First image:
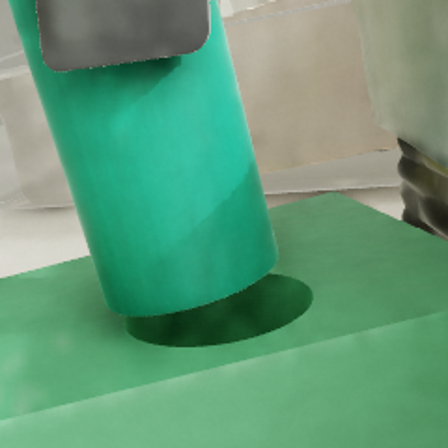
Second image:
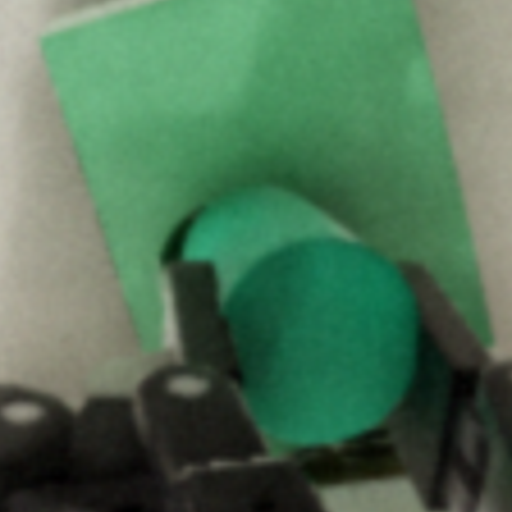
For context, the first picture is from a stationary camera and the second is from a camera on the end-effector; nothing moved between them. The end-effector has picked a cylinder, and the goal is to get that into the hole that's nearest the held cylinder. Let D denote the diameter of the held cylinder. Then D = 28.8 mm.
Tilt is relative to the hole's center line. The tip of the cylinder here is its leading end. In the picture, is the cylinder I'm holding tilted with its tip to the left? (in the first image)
No

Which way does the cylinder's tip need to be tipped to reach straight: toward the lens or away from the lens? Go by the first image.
Away from the lens, by 2°.

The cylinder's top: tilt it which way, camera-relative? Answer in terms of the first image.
Toward the camera.

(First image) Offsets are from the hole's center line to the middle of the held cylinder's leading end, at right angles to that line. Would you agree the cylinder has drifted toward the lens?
No

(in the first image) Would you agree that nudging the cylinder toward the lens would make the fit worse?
No

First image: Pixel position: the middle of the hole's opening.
(214, 307)

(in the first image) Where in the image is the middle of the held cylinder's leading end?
(190, 280)

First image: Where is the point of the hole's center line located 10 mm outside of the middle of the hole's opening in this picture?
(206, 249)

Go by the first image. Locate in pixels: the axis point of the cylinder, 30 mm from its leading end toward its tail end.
(139, 103)

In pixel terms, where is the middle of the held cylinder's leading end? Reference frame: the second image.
(258, 262)

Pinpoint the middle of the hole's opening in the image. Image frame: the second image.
(236, 274)

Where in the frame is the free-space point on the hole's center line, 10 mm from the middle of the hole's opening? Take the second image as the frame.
(241, 291)

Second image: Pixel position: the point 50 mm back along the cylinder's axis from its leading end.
(307, 326)

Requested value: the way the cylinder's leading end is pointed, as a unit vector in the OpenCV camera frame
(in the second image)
[0.03, -0.12, 0.99]

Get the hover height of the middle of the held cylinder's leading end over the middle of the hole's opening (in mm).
3.9 mm

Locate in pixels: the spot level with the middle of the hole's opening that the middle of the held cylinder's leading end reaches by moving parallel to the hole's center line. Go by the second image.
(256, 256)

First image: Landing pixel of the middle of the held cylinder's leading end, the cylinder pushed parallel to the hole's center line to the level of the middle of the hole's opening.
(193, 301)

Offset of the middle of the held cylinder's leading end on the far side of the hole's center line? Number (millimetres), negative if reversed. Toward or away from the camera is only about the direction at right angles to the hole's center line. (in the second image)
-2.2
